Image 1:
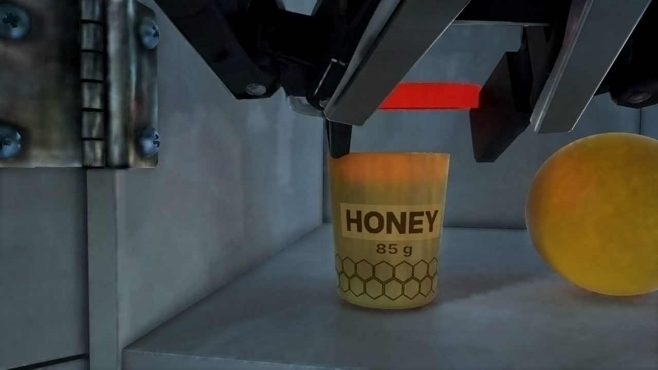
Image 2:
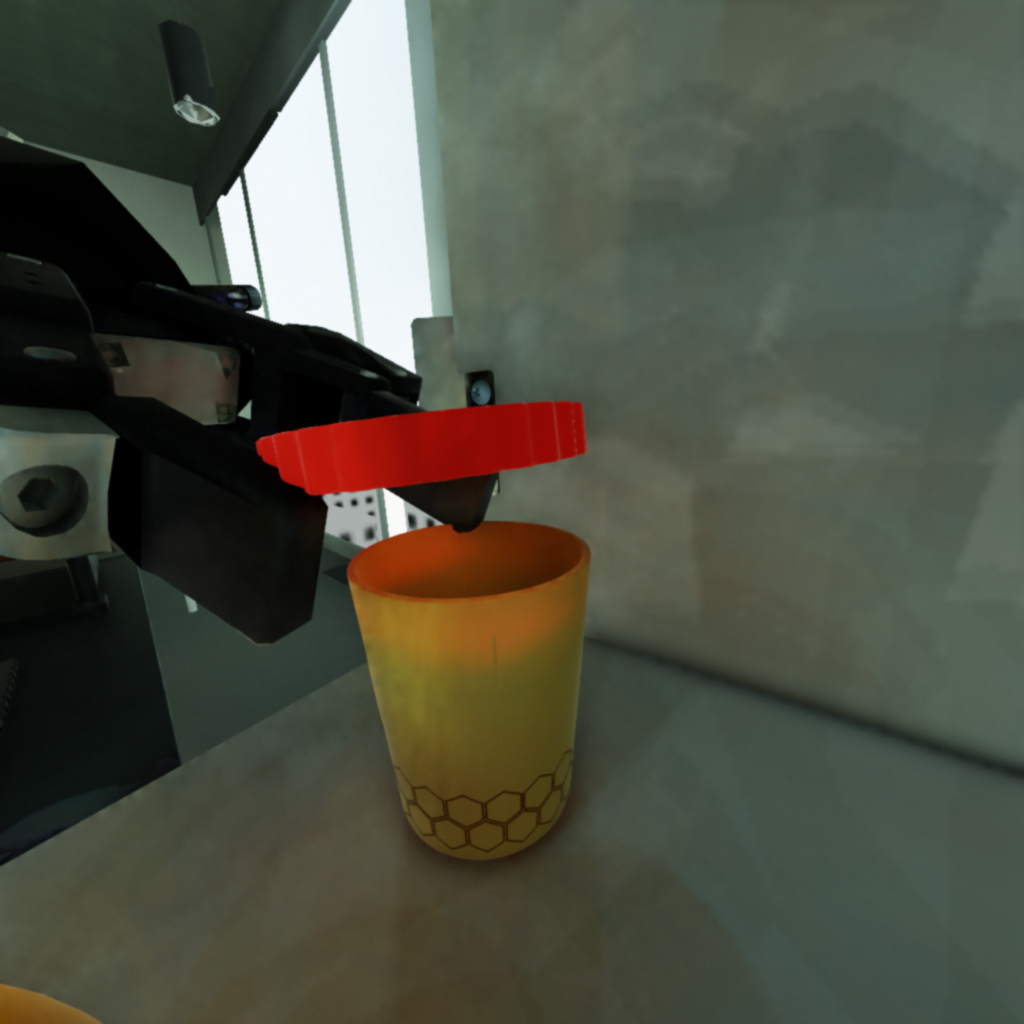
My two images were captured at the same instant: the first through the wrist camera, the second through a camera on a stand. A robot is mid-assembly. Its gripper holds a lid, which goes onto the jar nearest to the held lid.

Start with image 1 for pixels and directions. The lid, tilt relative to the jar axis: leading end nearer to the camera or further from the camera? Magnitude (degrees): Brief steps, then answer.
Leading end at (408, 108)
10 mm back along its center line: (409, 81)
If it were straight, that would be at (408, 81)
The difference has a component of 0.4 px nearer to the camera
At about 0.47 px/mm, that's 0.4 / 0.47 = 0.9 mm
Its rear end leans asin(0.9 / 10) = 5° that way, so its leading end points further from the camera
=> Further, 5°

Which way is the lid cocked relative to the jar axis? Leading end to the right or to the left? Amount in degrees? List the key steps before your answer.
Leading end at (408, 108)
10 mm back along its center line: (409, 81)
If it were straight, that would be at (408, 81)
The difference has a component of 0.1 px to the right
At about 2.77 px/mm, that's 0.1 / 2.77 = 0.0 mm
Its rear end leans asin(0.0 / 10) = 0° that way
=> 0°
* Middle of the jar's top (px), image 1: (387, 153)
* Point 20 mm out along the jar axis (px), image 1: (388, 99)
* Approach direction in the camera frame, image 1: [-0.01, 1.00, 0.05]
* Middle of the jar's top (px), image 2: (471, 550)
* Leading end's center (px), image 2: (436, 469)
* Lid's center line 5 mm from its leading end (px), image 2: (432, 439)
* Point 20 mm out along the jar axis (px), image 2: (464, 445)
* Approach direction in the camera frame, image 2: [0.04, 0.97, 0.23]
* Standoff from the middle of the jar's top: 16.6 mm
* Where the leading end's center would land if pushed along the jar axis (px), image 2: (444, 562)
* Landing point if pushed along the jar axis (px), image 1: (407, 153)

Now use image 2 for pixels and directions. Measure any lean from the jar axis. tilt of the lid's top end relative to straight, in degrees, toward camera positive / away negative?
-4°

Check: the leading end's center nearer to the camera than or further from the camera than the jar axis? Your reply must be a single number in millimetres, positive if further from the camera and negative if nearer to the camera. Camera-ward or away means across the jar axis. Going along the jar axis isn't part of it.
-5.4

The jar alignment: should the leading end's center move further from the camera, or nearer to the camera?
Further
